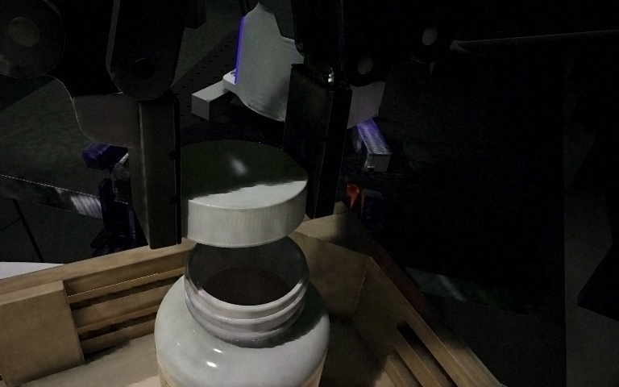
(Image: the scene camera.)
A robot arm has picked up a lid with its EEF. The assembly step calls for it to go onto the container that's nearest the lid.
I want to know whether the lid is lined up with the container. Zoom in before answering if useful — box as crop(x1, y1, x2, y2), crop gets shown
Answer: crop(80, 127, 340, 387)
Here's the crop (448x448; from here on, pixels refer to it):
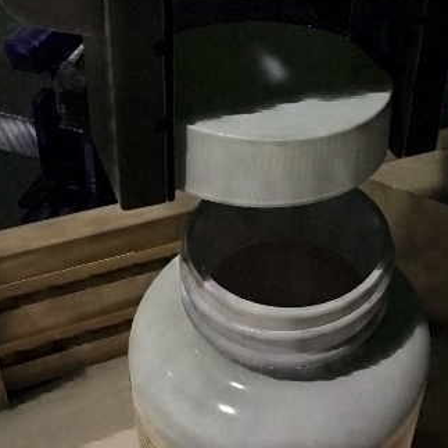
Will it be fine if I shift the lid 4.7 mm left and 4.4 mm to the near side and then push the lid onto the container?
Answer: No. That move goes the wrong way. Swing the lid's upper end 7.4 degrees to the near side, pivoting on its bottom. Move the lid 4.7 mm right and 4.4 mm to the near side. Then guide it straight on.
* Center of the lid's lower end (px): (264, 134)
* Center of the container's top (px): (288, 232)
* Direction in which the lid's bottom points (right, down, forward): [-0.11, 0.87, 0.49]
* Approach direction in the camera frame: [-0.12, 0.80, 0.59]
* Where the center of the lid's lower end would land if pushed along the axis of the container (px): (261, 213)
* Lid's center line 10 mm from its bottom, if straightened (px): (266, 83)
